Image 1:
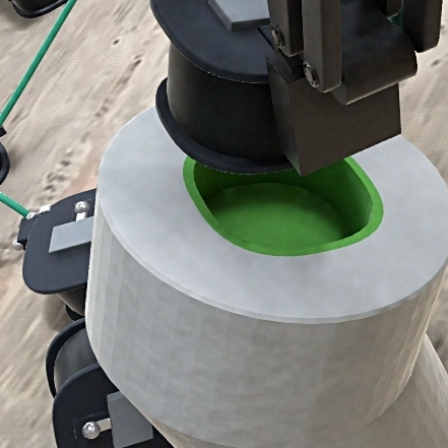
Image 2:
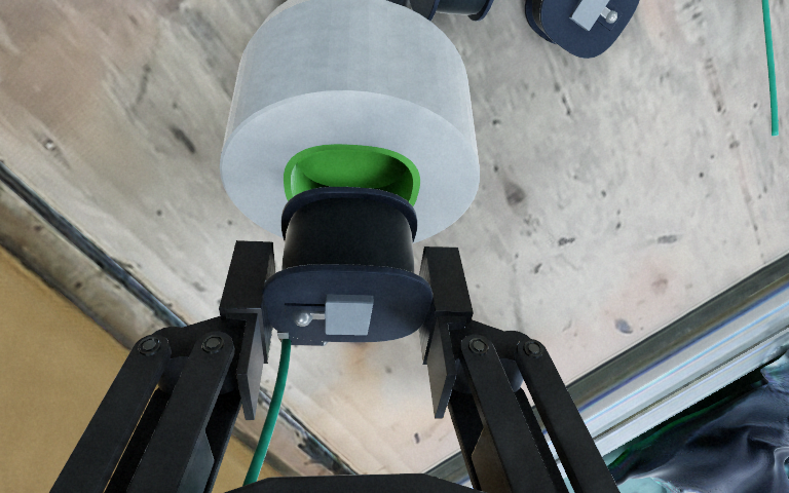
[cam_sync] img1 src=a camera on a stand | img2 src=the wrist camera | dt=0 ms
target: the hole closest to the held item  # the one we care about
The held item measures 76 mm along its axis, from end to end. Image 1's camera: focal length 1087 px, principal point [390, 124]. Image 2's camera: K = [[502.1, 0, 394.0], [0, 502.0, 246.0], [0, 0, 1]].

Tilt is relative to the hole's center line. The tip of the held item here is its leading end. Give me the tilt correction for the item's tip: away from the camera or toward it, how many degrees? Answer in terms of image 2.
Toward the camera, 2°
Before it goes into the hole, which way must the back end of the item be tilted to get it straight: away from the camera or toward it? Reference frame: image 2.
The back end must be tilted 2° away from the camera.
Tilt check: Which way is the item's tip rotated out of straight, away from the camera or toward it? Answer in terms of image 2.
The tip is rotated 2° away from the camera.
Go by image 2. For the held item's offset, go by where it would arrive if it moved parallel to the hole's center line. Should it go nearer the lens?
No
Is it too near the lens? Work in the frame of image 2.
Yes
